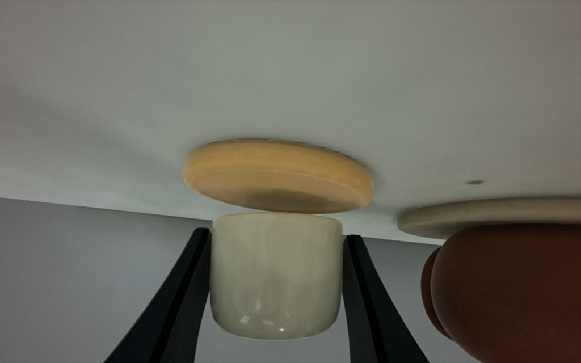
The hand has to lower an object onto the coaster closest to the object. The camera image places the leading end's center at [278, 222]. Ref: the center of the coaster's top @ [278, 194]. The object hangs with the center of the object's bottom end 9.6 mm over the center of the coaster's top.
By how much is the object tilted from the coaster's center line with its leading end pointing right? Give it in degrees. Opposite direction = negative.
-4
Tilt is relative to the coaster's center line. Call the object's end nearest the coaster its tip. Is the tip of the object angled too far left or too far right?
Too far left
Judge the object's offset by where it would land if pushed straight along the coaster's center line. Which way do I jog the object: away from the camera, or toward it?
toward
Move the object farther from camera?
No
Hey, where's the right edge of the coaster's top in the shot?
[368, 204]
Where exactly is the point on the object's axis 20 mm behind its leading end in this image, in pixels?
[276, 270]
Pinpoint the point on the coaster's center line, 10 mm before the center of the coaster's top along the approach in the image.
[276, 219]
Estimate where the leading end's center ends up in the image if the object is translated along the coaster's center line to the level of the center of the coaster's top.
[281, 201]
